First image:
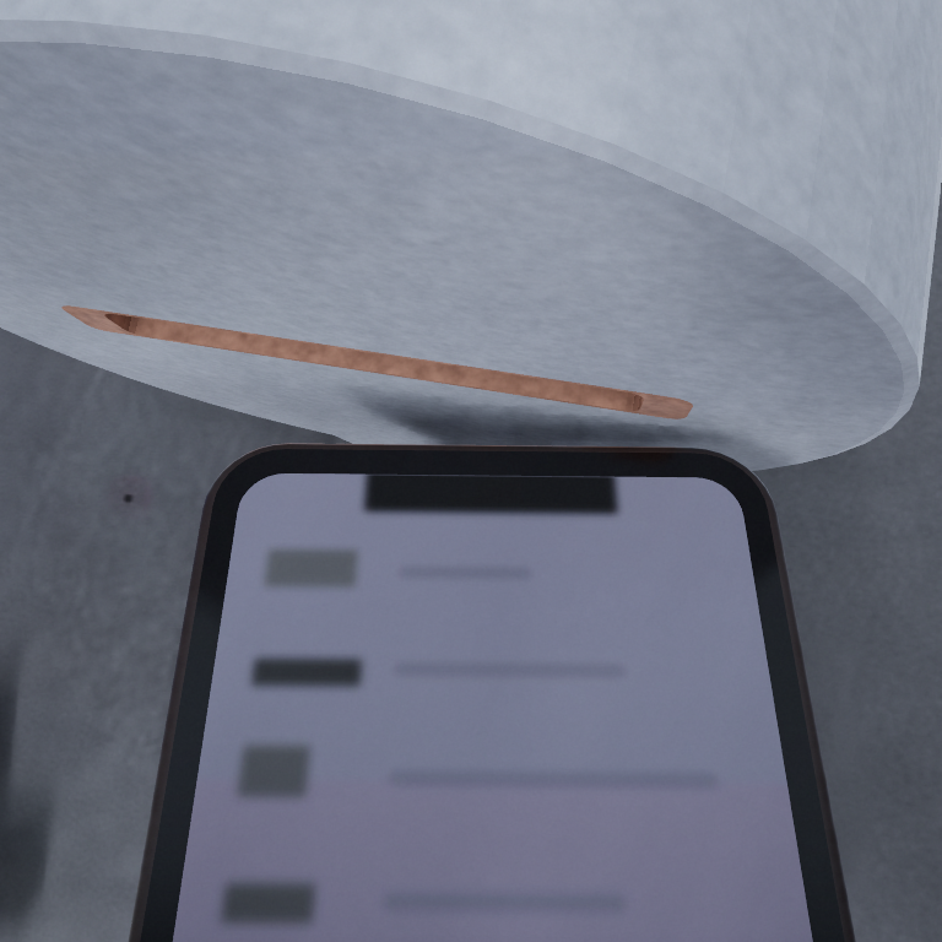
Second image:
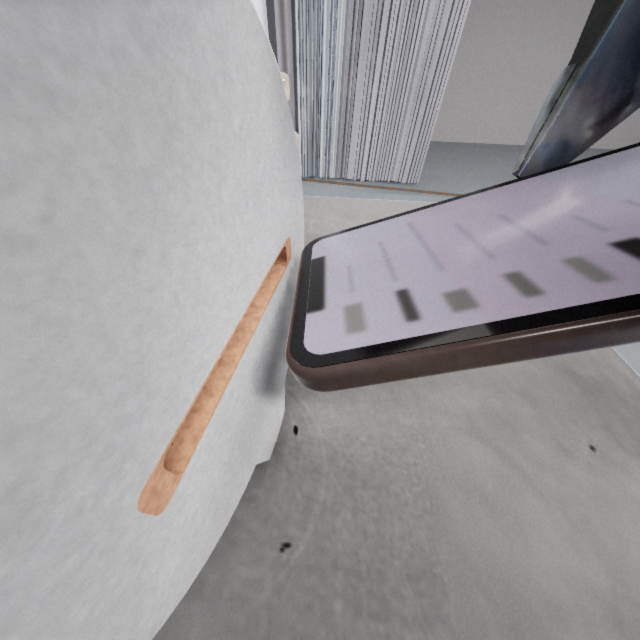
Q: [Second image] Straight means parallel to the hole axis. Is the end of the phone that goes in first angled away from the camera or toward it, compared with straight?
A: away

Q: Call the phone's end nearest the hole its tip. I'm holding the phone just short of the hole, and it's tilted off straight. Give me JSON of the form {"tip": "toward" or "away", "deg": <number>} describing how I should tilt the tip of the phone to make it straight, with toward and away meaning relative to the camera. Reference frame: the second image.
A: {"tip": "toward", "deg": 6.1}

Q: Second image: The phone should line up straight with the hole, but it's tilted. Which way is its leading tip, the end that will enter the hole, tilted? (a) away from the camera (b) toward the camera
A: a

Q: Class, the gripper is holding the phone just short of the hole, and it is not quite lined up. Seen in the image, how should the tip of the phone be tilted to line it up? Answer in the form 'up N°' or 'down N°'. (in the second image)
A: up 21.5°

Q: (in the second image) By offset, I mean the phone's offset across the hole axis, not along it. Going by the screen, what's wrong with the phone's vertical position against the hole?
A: It's high

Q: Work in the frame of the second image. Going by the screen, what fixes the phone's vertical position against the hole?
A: Bring it lower

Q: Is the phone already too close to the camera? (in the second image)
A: No

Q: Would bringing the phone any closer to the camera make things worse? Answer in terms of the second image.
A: No
